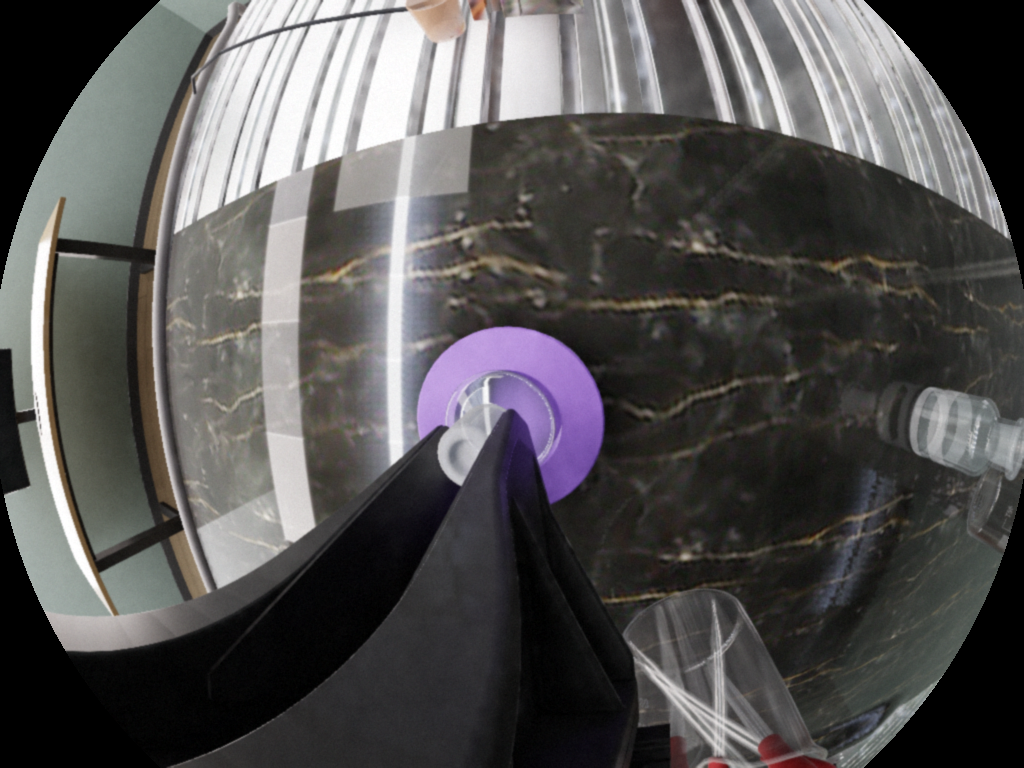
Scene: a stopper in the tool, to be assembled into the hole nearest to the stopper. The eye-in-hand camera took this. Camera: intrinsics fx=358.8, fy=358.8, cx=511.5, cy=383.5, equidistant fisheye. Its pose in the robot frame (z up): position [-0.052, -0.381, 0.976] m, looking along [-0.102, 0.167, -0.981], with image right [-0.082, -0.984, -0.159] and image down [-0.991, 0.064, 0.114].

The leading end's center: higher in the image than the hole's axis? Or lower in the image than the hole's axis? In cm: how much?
Higher, 0.13 cm

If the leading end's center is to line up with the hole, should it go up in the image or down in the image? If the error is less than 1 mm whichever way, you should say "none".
Down

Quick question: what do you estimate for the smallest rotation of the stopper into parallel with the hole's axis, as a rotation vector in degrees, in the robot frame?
[6, 5, 0]

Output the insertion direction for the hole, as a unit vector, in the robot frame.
[0.00, 0.00, -1.00]

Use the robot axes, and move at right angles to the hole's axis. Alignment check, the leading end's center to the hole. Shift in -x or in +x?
-x

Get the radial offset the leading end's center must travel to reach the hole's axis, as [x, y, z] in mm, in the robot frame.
[-1.4, -1.0, 0.0]

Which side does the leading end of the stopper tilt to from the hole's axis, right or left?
Right

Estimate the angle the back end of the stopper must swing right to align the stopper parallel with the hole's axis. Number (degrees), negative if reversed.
5.9

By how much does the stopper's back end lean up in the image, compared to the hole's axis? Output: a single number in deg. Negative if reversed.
-5.6

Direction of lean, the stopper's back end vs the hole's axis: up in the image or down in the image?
Down

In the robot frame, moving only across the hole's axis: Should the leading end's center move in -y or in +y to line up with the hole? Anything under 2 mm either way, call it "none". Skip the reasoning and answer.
none
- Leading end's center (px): (501, 423)
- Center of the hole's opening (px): (506, 425)
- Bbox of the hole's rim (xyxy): [454, 370, 561, 476]
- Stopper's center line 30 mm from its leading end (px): (468, 458)
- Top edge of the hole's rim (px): (506, 370)
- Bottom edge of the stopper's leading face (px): (503, 473)
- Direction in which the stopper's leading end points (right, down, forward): [0.26, -0.21, 0.94]
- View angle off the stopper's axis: 25.0 degrees
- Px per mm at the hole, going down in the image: 2.8
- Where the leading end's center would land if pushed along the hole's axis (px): (503, 421)
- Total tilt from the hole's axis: 8.1 degrees
